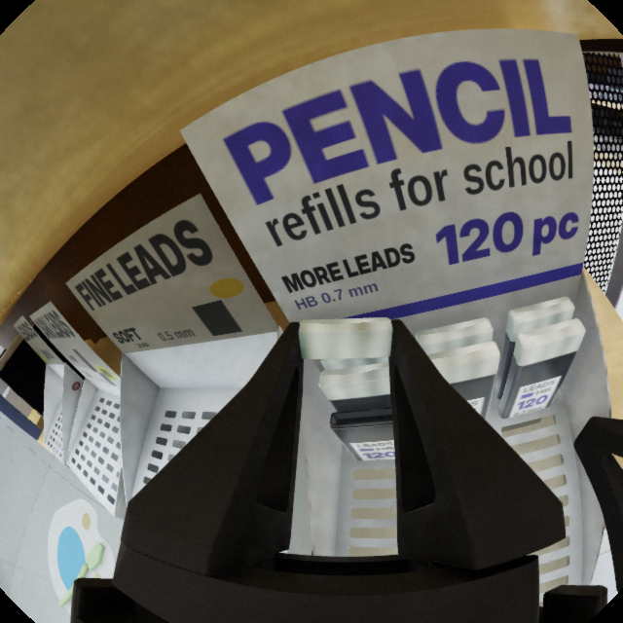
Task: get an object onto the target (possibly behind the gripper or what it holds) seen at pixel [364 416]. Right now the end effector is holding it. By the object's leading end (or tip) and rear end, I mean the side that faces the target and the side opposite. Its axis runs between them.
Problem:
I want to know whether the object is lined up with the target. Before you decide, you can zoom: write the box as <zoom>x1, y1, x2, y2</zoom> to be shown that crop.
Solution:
<zoom>300, 280, 460, 440</zoom>
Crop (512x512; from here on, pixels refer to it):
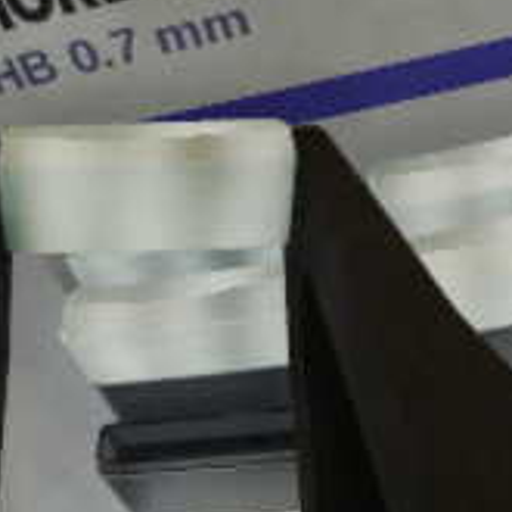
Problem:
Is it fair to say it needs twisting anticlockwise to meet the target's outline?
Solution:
No
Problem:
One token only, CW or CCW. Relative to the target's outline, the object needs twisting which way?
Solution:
CW
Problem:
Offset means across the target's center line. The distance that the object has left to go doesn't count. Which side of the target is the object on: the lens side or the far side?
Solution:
the far side
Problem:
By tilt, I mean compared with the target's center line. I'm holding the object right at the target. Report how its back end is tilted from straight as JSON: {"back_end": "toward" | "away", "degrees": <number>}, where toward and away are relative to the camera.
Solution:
{"back_end": "away", "degrees": 5}
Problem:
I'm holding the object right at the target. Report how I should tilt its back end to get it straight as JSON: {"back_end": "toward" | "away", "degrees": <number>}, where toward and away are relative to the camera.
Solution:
{"back_end": "toward", "degrees": 5}
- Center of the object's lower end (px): (146, 230)
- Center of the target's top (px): (204, 436)
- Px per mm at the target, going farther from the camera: 6.4
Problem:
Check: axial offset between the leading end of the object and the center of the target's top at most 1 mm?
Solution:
No
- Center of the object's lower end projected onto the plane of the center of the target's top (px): (212, 375)
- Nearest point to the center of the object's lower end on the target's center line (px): (134, 299)
